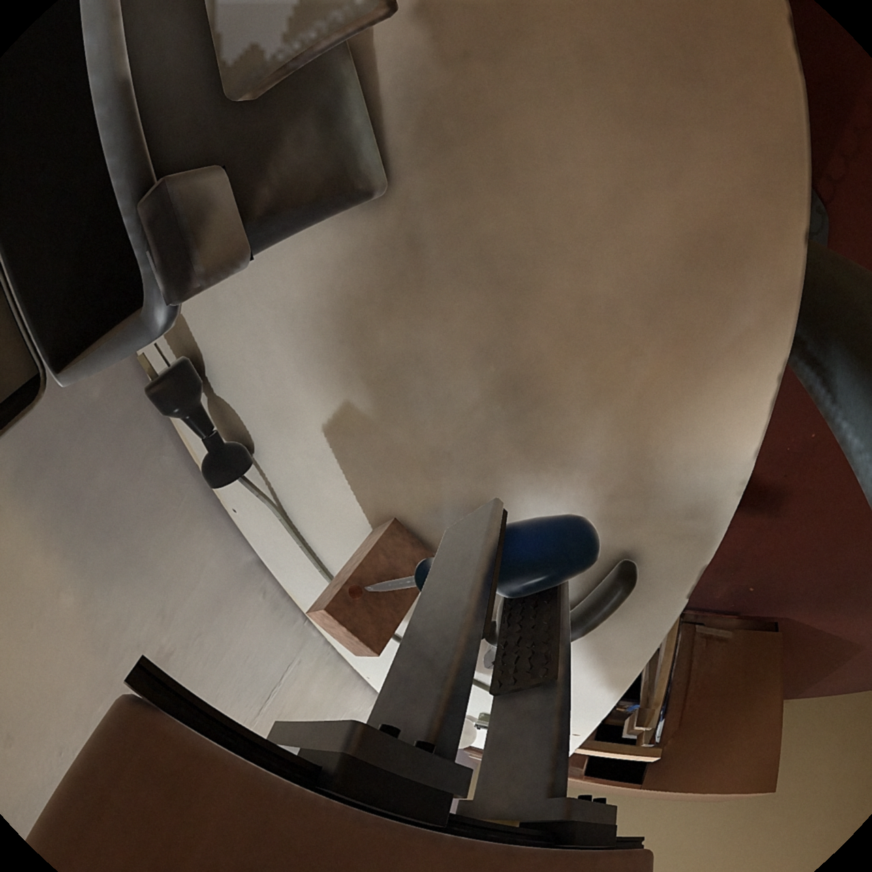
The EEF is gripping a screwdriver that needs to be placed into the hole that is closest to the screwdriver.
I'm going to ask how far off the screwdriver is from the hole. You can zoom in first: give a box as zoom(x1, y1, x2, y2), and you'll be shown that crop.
zoom(320, 530, 420, 630)
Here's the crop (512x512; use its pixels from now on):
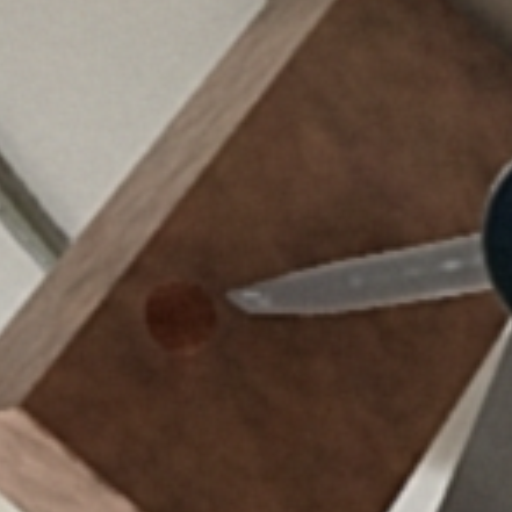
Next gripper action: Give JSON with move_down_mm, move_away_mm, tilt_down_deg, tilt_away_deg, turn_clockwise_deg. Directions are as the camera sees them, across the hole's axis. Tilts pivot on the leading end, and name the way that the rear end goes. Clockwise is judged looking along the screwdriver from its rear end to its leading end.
{"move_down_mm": -0.5, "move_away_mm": -7.1, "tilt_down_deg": -3, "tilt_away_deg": 3, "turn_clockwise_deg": 0}
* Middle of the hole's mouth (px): (181, 316)
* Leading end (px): (239, 303)
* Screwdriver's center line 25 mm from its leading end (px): (344, 285)
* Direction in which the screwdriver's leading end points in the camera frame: [-0.57, 0.39, 0.72]
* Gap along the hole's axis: 1.1 mm
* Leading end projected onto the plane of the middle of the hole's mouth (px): (235, 304)
